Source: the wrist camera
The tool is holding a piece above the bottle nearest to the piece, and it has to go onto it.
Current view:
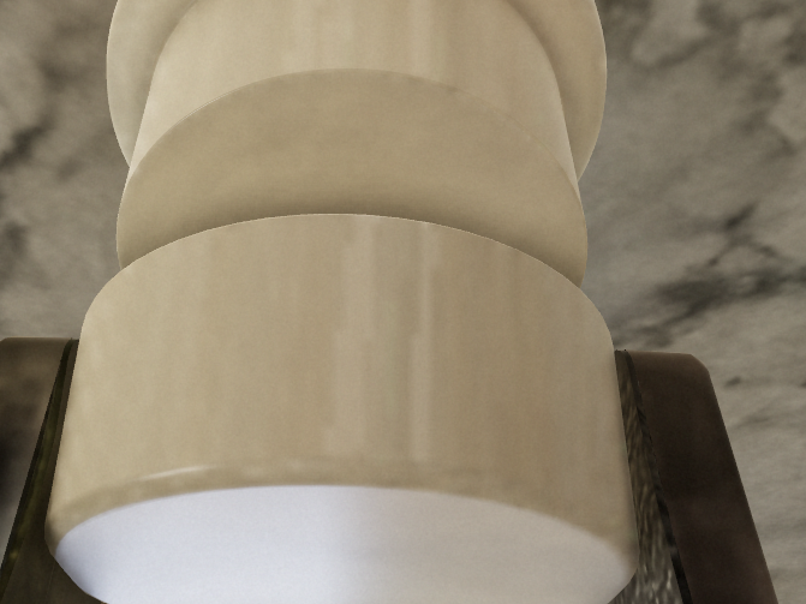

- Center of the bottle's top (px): (351, 278)
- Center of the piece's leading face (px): (346, 376)
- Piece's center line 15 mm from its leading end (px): (342, 541)
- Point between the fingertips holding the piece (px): (346, 388)
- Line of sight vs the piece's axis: 62°
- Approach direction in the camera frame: [0.04, -0.78, 0.63]
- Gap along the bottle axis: 6.3 mm
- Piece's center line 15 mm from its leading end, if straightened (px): (341, 529)
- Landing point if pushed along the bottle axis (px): (348, 322)
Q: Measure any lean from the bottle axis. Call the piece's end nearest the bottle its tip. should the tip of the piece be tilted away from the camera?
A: yes
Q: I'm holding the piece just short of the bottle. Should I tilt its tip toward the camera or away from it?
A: Away from the camera.
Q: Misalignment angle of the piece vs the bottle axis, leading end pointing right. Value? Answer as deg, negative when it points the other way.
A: 0
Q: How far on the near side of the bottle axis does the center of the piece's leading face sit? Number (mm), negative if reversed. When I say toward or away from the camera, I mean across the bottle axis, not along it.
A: -5.7
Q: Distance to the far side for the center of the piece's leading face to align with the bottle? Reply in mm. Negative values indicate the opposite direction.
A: -5.7
